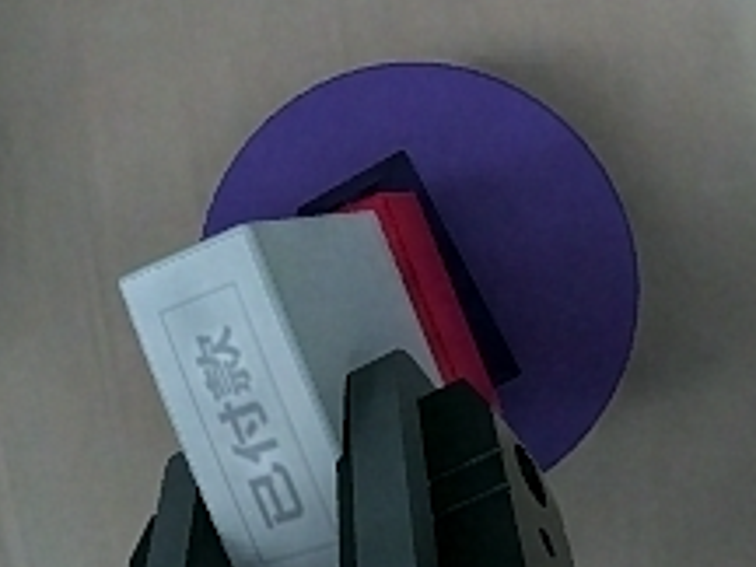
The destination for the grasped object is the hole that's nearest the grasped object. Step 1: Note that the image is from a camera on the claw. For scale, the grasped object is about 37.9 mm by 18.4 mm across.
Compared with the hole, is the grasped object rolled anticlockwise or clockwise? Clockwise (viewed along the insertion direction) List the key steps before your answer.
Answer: Across its leading end, its midline runs from [361, 212] to [450, 434]
Matched to the hole, that would run from [350, 217] to [462, 429]
So it's rolled about 6° clockwise
Answer: clockwise
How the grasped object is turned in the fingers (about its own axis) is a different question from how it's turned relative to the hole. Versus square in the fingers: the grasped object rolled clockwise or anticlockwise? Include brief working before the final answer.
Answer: Across its leading end, its midline runs from [361, 212] to [450, 434]
Square in the fingers, that would run from [351, 216] to [460, 430]
So it's rolled about 5° clockwise
Answer: clockwise
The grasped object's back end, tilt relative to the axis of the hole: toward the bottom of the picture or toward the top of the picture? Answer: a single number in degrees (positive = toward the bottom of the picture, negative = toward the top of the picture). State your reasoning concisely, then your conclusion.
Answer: Leading end at [406, 324]
50 mm back along its center line: [304, 391]
If it were straight, that would be at [301, 377]
The difference has a component of 13.9 px toward the bottom of the picture
At about 9.28 px/mm, that's 13.9 / 9.28 = 1.5 mm
Its back end leans asin(1.5 / 50) = 2° that way, so its leading end points toward the top of the picture
Answer: 2
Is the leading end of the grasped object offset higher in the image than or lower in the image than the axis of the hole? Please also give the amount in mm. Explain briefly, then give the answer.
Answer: Leading end at [406, 324], hole at [405, 291]
Gap along the axis ≈ 3.2 mm
Pushed straight in, it lands at [410, 321]
Its miss has a component of 30.5 px toward the bottom of the picture
Scale that way ≈ 6.2 px/mm
Offset = 30.5 / 6.2 = 4.9 mm
Answer: lower, 4.9 mm
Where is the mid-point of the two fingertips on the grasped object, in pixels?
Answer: [333, 503]
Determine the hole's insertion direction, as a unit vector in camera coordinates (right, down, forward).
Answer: [0.22, 0.03, 0.97]
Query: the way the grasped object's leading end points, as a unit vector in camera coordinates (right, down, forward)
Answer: [0.22, 0.00, 0.98]
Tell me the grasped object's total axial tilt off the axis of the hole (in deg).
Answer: 2°
